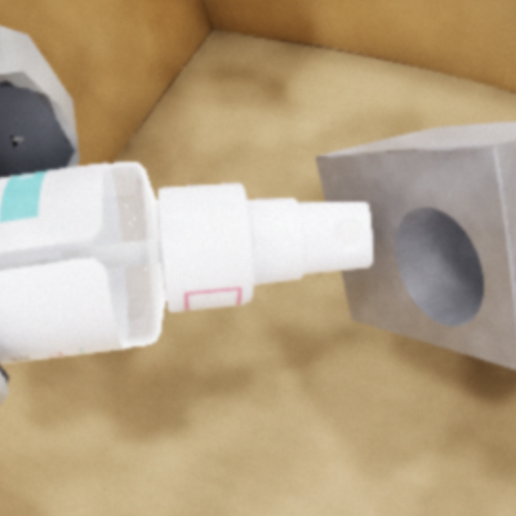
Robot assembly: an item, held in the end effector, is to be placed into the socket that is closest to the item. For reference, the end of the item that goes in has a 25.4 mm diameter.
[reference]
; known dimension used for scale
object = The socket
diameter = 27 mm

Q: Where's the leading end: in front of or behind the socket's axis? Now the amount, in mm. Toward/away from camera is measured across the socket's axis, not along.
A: behind, 11 mm
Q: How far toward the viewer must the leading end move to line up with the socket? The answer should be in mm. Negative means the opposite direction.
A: 11
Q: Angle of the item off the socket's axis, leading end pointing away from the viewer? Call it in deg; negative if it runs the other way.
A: -16
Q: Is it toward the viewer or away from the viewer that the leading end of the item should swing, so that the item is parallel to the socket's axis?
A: away
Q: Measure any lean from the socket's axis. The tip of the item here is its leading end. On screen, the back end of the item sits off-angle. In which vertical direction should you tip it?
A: Down
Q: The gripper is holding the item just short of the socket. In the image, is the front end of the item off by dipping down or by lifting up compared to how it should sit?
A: down
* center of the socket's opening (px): [436, 267]
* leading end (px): [367, 234]
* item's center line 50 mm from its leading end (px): [138, 253]
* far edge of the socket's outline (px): [401, 278]
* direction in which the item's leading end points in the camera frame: [0.98, -0.11, 0.17]
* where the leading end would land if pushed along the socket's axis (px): [388, 227]
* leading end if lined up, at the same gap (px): [415, 276]
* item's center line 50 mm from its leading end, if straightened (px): [160, 314]
